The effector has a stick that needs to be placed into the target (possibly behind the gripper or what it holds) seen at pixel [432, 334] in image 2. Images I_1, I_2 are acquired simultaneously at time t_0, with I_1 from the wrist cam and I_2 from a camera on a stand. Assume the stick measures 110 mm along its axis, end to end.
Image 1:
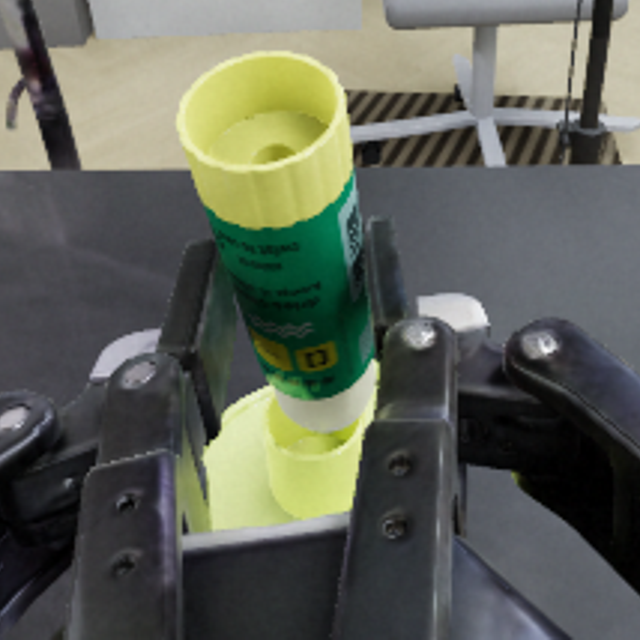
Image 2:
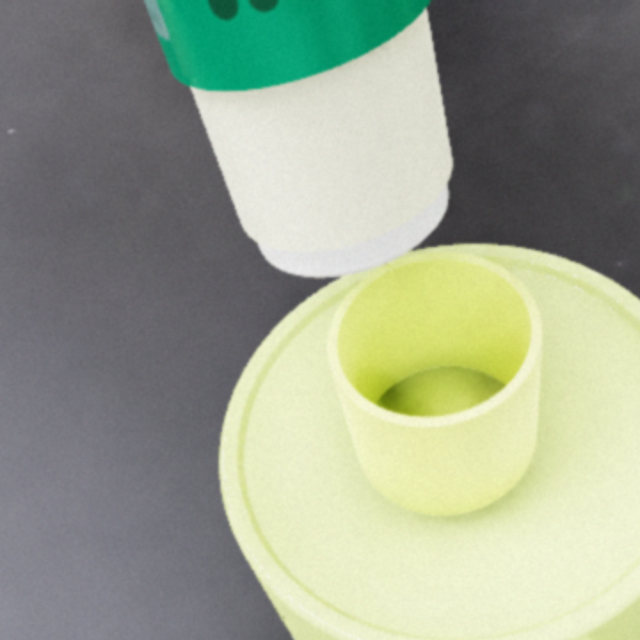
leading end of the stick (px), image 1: (327, 388)
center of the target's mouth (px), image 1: (314, 414)
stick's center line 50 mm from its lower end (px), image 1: (303, 288)
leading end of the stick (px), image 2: (352, 220)
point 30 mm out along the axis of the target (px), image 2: (413, 174)
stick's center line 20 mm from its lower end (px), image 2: (311, 65)
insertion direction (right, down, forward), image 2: [0.19, 0.44, 0.88]
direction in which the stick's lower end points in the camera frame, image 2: [0.27, 0.64, 0.72]
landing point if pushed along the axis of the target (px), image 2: (372, 318)
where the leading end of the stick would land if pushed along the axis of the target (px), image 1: (330, 436)
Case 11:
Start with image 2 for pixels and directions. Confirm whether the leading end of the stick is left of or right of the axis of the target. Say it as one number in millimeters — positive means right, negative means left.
-8.0
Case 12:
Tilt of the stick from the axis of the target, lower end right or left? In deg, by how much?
right, 4 degrees
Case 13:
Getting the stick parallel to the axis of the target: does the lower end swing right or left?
left
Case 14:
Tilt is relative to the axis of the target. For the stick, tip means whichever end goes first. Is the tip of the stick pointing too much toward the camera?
Yes
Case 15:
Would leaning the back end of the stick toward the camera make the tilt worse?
No
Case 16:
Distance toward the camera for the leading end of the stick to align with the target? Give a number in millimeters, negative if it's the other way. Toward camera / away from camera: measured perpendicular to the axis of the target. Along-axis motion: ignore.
4.8
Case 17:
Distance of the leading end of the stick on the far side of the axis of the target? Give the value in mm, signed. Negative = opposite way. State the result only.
4.8
